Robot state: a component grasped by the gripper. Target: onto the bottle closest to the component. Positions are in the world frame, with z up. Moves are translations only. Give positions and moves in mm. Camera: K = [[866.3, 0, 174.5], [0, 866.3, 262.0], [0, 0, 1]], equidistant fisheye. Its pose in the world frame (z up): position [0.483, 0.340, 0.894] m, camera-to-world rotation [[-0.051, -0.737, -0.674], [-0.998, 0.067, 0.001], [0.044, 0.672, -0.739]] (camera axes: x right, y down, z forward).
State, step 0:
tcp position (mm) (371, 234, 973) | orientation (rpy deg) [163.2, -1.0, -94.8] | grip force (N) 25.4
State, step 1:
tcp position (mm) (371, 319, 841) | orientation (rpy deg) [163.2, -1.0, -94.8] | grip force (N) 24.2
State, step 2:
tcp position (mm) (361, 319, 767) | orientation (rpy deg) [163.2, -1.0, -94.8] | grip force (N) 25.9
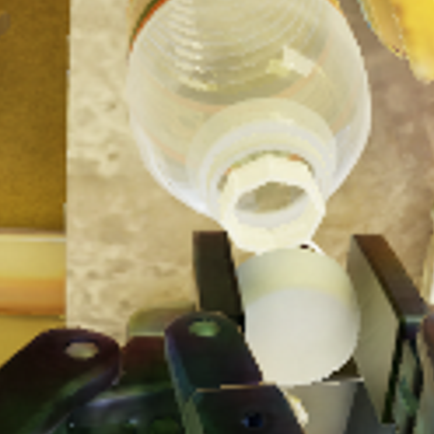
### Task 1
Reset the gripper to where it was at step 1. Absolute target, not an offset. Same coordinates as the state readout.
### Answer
(371, 319, 841)
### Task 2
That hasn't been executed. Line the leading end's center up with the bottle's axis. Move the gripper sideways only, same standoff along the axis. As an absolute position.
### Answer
(365, 319, 767)
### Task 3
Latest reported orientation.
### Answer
[163.2, -1.0, -94.8]
